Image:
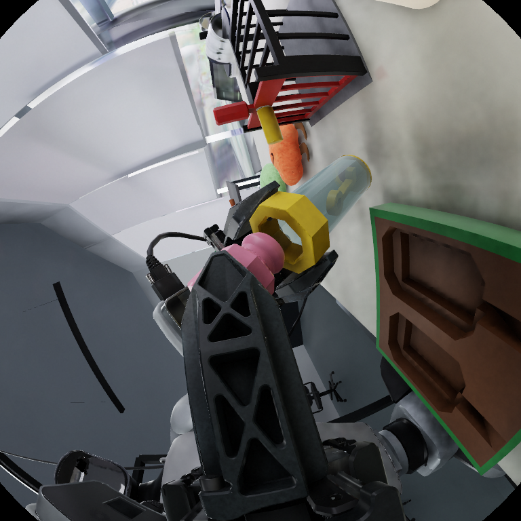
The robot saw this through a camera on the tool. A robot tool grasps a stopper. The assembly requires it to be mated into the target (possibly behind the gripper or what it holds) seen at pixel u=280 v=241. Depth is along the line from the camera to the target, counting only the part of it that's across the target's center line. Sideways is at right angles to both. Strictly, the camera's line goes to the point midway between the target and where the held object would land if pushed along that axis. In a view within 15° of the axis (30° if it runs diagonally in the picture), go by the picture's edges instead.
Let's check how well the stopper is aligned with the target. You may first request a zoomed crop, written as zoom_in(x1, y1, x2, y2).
zoom_in(220, 200, 330, 310)
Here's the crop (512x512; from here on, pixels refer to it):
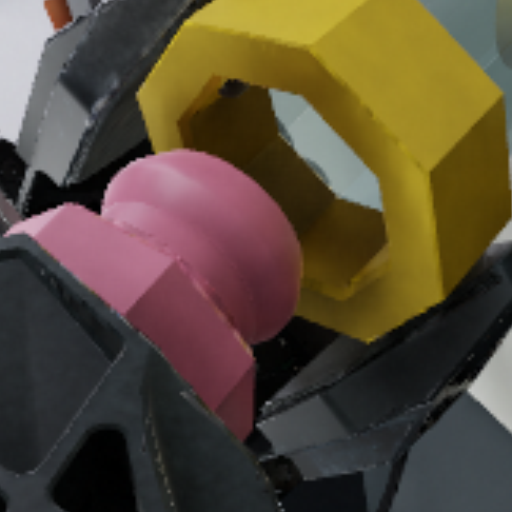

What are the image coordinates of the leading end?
[224, 224]

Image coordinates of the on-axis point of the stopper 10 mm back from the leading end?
[164, 290]

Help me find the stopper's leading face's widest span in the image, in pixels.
200 px

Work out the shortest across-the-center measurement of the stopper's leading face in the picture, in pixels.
108 px

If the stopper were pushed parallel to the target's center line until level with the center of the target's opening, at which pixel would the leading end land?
[248, 202]

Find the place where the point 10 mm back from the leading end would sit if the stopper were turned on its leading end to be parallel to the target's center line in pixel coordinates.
[157, 285]

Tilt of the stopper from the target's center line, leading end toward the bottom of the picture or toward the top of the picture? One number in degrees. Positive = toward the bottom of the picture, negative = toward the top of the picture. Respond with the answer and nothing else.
-5

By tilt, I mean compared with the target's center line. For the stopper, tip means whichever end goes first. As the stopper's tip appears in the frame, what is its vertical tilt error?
Tip tilted up

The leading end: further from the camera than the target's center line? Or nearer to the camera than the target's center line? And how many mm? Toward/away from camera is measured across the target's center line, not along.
Further, 6 mm
